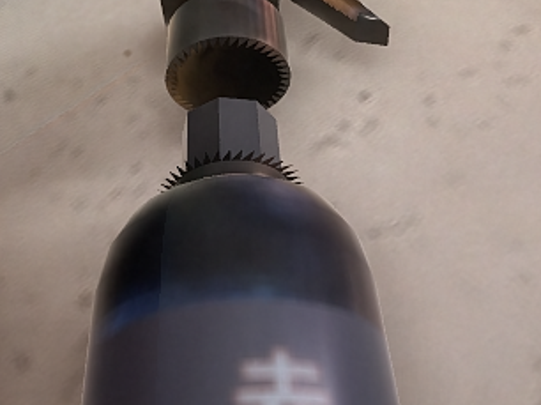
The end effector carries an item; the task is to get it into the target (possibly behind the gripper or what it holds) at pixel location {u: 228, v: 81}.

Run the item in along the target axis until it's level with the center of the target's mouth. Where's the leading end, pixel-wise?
[227, 76]
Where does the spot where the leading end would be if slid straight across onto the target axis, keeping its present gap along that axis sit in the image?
[229, 131]
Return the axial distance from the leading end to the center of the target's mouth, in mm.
14.5 mm
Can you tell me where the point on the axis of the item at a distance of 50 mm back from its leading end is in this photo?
[239, 377]
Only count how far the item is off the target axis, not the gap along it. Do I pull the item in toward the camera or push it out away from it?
Push it out away from the camera, 1.6 mm.
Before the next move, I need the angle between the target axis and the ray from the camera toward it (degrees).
49°
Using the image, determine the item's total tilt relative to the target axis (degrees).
1°
